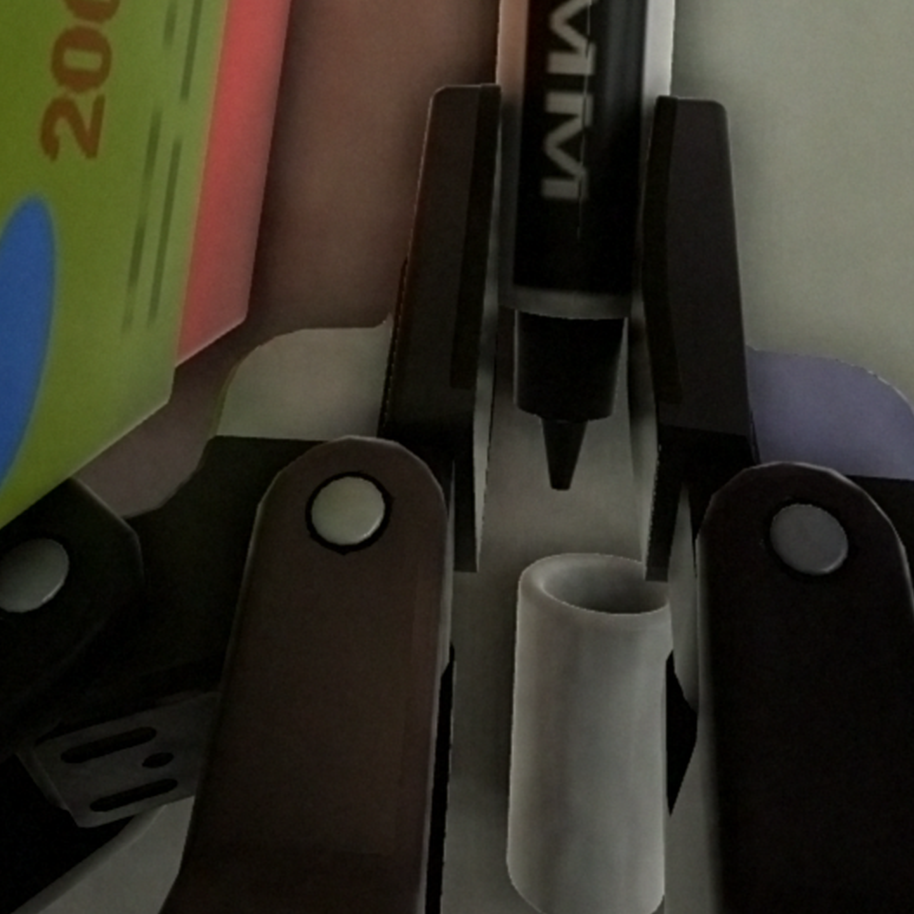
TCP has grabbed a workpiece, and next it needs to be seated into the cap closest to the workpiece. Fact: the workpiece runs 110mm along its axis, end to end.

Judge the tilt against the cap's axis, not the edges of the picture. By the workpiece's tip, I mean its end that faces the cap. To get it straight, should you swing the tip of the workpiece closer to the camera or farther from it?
closer
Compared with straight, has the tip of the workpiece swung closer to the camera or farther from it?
farther
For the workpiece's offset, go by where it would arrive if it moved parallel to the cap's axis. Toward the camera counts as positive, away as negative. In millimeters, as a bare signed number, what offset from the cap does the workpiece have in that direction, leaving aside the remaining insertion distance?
-1.4
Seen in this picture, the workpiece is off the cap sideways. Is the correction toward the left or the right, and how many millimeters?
Toward the right, 4.9 mm
